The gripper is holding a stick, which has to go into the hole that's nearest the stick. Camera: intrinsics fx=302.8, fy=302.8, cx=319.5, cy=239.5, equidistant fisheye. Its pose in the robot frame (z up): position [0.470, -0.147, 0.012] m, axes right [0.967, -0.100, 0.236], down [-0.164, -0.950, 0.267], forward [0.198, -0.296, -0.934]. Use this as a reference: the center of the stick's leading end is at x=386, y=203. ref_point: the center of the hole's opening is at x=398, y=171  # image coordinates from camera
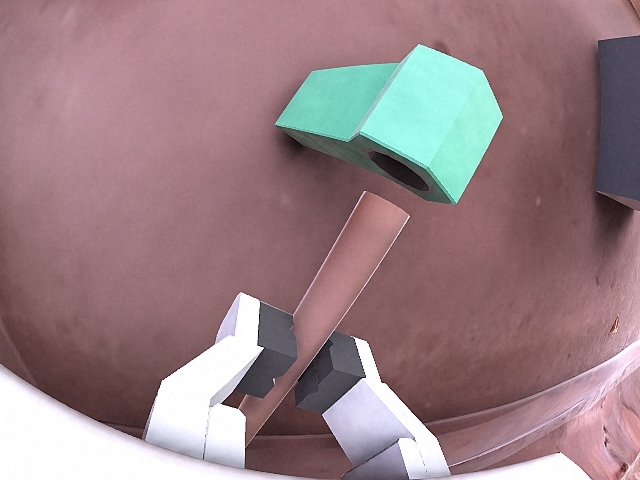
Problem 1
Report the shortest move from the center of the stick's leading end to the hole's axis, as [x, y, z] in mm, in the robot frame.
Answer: [-0.2, 0.2, -3.5]

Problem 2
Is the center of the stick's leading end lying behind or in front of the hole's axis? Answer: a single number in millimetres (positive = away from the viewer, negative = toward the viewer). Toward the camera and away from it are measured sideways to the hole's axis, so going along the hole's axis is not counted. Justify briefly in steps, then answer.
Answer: Leading end at x=386, y=203, hole at x=398, y=171
Gap along the axis ≈ 8.5 mm
Pushed straight in, it lands at x=406, y=173
Its miss has a component of 2.9 px toward the viewer
Scale that way ≈ 0.95 px/mm
Offset = 2.9 / 0.95 = 3.1 mm
So: -3.1

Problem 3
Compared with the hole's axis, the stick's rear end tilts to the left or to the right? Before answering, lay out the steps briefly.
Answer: Leading end at x=386, y=203
50 mm back along its center line: x=285, y=375
If it were straight, that would be at x=275, y=370
The difference has a component of 12.1 px to the right
At about 3.85 px/mm, that's 12.1 / 3.85 = 3.1 mm
Its rear end leans asin(3.1 / 50) = 4° that way, so its leading end points to the left
So: right

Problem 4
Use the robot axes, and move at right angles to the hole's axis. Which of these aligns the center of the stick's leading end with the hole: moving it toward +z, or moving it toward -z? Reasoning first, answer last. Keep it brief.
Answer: Move to the right ≈ -1.8 mm, along [0.69, -0.57, 0.44]
Move away from the viewer ≈ 3.0 mm, along [0.34, -0.28, -0.90]
z: -1.8 × 0.44 + 3.0 × -0.9 = -3.5 mm
So: -z

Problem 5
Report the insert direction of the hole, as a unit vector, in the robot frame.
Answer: [0.64, 0.77, 0.00]

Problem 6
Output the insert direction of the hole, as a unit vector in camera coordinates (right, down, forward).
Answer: [0.54, -0.84, -0.10]

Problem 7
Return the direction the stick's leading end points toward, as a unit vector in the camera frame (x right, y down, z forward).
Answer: [0.48, -0.87, -0.11]

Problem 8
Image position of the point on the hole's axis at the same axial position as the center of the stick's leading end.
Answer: x=379, y=200
